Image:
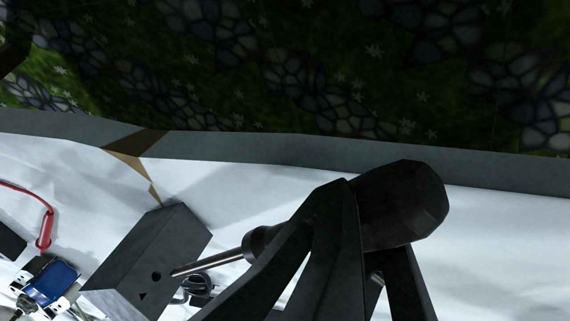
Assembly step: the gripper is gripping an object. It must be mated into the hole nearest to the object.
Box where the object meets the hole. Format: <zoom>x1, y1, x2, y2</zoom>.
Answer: <zoom>110, 221, 210, 321</zoom>
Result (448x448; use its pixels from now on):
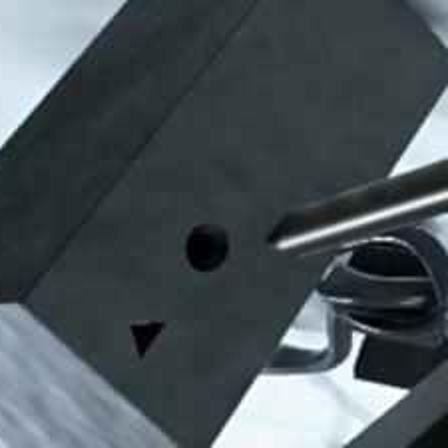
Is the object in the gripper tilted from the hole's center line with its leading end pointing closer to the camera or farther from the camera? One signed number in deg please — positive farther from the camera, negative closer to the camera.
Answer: 8.5
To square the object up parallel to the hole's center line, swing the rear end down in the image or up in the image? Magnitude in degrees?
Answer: 5.4° down
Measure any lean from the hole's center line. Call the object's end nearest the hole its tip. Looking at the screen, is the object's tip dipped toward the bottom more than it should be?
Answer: Yes
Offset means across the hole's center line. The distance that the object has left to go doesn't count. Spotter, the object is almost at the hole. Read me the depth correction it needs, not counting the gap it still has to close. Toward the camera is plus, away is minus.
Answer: -2.3 mm
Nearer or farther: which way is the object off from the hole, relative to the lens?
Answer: Nearer
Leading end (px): (273, 241)
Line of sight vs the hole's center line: 32.4°
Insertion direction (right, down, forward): [-0.76, 0.23, 0.61]
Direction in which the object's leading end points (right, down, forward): [-0.64, 0.34, 0.69]
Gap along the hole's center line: 18.4 mm
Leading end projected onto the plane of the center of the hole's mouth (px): (191, 249)
